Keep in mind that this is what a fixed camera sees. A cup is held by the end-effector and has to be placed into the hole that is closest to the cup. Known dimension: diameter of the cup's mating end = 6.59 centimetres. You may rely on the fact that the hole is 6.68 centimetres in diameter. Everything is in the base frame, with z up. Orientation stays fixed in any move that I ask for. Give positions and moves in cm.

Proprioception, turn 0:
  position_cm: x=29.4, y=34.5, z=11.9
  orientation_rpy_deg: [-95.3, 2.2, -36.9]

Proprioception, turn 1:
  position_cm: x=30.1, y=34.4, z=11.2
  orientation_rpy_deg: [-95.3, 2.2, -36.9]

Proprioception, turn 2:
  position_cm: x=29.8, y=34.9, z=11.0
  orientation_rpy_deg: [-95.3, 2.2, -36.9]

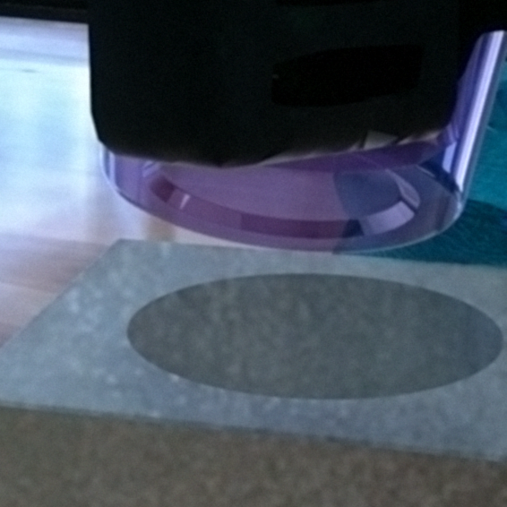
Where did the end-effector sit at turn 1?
x=30.1, y=34.4, z=11.2
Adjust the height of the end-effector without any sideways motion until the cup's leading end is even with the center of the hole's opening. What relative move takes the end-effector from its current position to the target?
x=0.0, y=0.0, z=-2.8
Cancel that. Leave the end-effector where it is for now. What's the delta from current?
x=0.0, y=0.0, z=0.0
